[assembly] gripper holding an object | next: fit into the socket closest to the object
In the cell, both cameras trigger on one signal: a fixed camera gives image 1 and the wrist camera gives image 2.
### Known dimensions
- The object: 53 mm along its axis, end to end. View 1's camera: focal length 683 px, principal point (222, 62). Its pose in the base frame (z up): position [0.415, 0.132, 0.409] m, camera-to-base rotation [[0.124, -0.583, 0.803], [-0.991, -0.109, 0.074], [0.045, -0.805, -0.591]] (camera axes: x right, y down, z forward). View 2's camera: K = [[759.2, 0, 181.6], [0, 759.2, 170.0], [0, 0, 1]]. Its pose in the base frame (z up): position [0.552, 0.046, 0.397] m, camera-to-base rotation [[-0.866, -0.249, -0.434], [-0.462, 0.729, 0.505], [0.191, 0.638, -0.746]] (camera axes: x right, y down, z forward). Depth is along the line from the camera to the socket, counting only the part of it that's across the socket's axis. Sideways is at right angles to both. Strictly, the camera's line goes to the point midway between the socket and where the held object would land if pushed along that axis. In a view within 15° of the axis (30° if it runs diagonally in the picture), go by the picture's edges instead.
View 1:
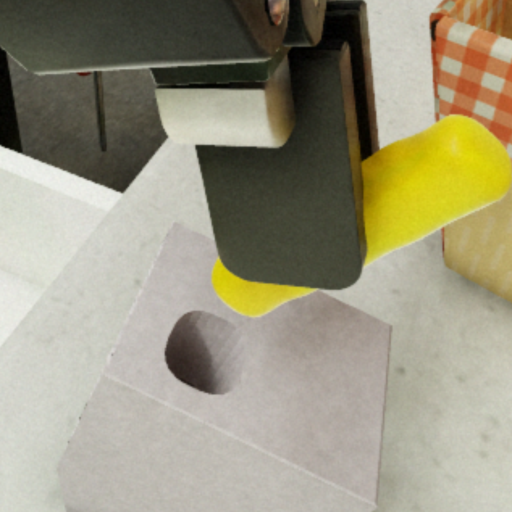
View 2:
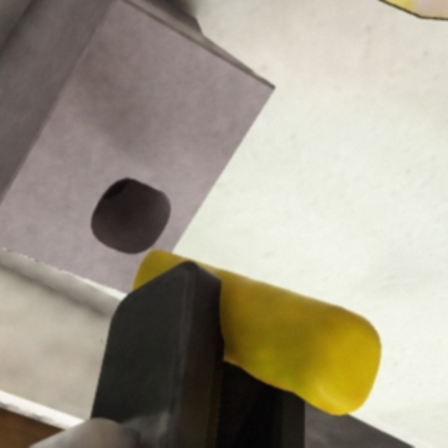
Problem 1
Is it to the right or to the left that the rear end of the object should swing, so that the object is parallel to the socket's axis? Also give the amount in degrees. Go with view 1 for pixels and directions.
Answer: 21.1° left
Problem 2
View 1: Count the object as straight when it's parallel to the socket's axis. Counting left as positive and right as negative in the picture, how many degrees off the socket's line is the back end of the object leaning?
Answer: -21.1°
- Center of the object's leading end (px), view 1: (234, 284)
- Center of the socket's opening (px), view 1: (207, 351)
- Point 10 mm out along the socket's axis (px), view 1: (224, 325)
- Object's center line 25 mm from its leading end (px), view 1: (337, 228)
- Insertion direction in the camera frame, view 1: [-0.33, 0.74, 0.59]
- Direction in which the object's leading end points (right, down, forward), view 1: [-0.64, 0.53, 0.55]
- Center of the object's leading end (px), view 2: (157, 284)
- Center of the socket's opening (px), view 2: (131, 216)
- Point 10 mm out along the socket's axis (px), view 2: (145, 239)
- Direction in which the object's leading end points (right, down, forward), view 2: [-0.49, -0.06, 0.87]
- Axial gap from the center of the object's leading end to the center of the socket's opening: 22 mm
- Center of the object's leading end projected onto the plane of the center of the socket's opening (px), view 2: (126, 227)
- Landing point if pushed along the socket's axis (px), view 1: (195, 346)
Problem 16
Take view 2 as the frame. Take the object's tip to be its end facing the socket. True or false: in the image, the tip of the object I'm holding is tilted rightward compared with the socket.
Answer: False
